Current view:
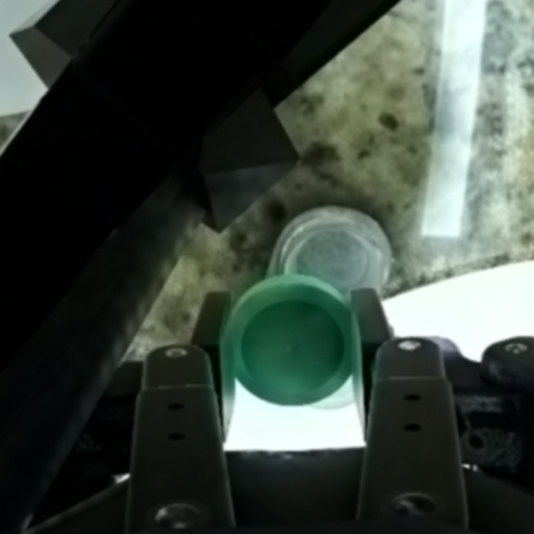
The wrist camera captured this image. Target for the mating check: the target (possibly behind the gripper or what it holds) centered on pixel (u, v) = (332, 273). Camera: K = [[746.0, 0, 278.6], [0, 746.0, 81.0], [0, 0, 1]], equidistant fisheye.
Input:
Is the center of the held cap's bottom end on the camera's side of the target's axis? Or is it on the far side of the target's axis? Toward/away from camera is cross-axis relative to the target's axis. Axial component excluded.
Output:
far side

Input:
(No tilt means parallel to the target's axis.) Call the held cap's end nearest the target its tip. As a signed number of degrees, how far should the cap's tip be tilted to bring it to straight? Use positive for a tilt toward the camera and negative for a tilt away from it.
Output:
+11°

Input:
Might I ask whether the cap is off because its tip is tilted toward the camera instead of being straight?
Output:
No

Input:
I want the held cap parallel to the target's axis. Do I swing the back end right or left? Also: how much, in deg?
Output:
1° left
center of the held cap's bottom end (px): [292, 334]
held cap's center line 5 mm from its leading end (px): [292, 342]
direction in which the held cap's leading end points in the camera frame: [0.01, -0.02, 1.00]
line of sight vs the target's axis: 27°
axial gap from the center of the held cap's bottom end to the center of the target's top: 16.0 mm
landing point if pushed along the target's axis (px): [292, 302]
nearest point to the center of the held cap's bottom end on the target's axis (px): [335, 304]
